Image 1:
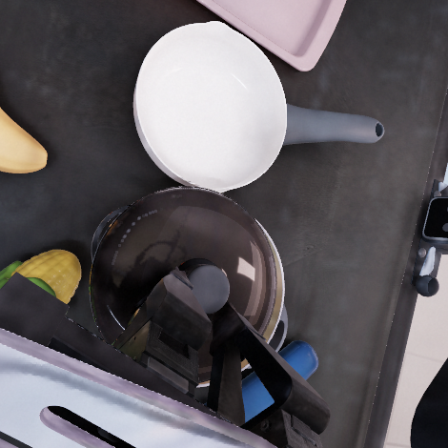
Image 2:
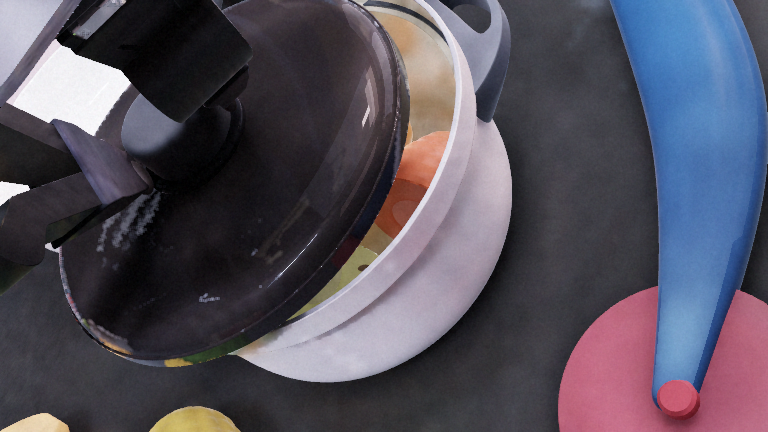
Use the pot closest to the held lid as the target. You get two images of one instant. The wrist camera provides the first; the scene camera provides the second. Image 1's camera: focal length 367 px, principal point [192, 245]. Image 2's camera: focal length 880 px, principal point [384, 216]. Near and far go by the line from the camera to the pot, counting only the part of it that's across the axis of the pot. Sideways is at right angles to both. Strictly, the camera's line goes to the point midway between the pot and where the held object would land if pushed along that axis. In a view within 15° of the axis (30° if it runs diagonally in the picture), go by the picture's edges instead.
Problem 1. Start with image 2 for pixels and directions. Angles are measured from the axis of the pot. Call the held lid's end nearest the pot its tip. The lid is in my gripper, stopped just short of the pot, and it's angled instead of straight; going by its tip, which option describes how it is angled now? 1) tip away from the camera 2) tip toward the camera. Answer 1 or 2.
2
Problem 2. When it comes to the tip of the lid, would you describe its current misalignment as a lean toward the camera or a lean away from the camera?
Toward
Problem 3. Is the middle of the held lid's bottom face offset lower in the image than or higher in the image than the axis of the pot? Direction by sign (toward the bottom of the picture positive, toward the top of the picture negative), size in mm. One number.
12.7
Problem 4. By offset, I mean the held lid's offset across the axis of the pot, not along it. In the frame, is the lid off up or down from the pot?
down
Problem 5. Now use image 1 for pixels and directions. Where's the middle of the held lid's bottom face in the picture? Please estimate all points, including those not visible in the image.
[188, 283]
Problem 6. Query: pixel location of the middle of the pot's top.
[204, 292]
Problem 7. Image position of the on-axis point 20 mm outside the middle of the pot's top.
[217, 297]
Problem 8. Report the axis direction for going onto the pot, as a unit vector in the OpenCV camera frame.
[-0.34, -0.01, 0.94]
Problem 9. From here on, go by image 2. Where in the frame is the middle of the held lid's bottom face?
[230, 170]
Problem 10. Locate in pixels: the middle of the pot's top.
[270, 144]
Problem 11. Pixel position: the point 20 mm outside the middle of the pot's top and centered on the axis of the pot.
[226, 104]
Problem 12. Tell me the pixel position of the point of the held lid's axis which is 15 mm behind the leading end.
[194, 141]
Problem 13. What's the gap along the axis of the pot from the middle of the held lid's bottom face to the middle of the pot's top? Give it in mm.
3.6 mm
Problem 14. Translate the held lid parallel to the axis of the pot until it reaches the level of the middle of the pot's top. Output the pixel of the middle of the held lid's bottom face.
[238, 177]
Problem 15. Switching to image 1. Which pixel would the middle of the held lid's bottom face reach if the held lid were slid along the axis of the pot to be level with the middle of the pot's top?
[186, 283]
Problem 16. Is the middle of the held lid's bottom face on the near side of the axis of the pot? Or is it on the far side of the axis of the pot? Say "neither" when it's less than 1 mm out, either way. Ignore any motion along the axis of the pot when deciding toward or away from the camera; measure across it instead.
near side
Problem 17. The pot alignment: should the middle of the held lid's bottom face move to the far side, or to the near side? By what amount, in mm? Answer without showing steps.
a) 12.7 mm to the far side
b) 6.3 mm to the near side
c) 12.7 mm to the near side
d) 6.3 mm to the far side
a
